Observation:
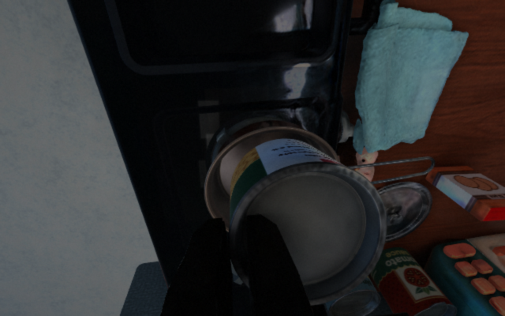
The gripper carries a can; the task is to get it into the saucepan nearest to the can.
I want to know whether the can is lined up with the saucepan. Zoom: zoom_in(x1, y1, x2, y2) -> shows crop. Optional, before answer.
zoom_in(130, 46, 400, 316)
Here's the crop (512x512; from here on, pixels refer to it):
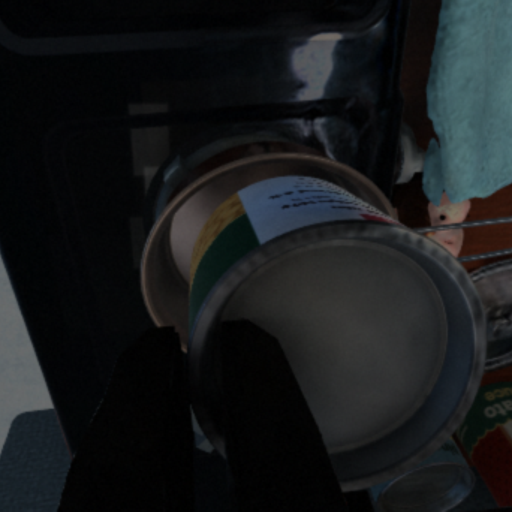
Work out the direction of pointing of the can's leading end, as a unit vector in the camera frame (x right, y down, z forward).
[-0.08, -0.25, 0.96]
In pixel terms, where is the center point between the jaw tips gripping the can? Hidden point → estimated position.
(204, 366)
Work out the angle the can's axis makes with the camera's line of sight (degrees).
25
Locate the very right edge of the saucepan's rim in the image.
(394, 238)
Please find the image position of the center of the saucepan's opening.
(274, 276)
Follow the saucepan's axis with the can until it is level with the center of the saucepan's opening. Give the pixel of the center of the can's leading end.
(282, 252)
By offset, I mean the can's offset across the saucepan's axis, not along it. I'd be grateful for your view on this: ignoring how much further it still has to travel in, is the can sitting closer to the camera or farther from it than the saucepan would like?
closer
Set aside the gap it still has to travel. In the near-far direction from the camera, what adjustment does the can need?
Move it farther from the camera.
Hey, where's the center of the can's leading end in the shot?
(289, 272)
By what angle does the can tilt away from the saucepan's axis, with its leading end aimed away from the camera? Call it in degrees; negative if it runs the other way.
14
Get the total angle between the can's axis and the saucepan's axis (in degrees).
14
